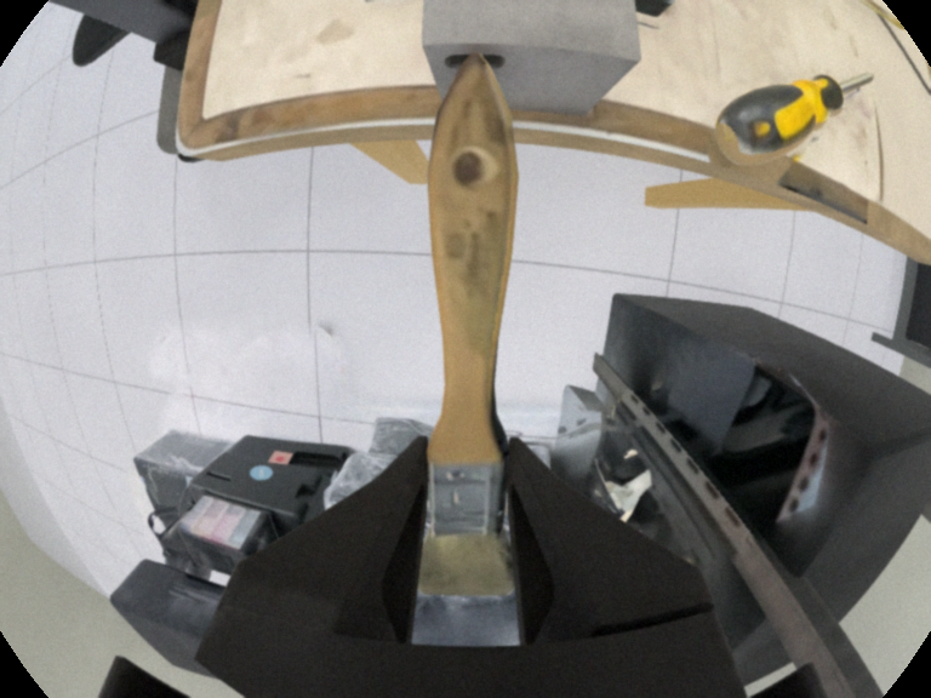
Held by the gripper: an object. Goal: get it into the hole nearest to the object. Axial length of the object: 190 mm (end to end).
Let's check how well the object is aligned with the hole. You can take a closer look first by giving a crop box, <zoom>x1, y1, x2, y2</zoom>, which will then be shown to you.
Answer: <zoom>360, 0, 580, 220</zoom>
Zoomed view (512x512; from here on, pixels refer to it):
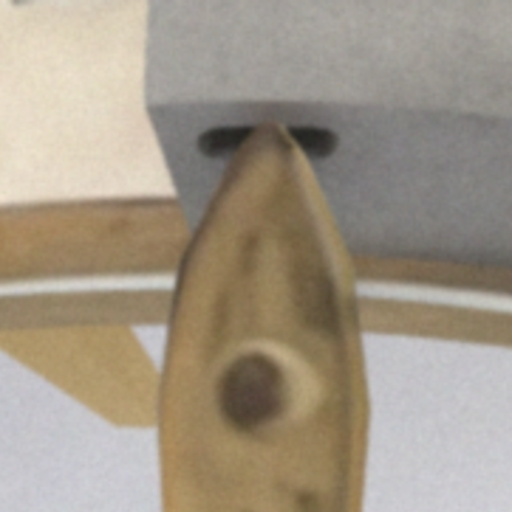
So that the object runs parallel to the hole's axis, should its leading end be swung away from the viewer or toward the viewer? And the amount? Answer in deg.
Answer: Toward, 1°
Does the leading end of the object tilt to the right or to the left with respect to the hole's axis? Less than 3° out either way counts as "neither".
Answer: neither
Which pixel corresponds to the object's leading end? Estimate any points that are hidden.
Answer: (268, 128)
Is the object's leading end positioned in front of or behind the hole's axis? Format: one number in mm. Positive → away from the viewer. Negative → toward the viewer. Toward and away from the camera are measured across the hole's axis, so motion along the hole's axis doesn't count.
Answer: -7
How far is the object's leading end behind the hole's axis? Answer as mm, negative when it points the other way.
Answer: -7
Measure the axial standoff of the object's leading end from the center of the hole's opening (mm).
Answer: 1 mm
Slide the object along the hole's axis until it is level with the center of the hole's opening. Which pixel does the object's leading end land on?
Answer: (269, 121)
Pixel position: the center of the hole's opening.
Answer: (267, 143)
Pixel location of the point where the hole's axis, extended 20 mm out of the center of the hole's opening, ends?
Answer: (266, 291)
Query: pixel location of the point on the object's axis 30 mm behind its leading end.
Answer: (266, 369)
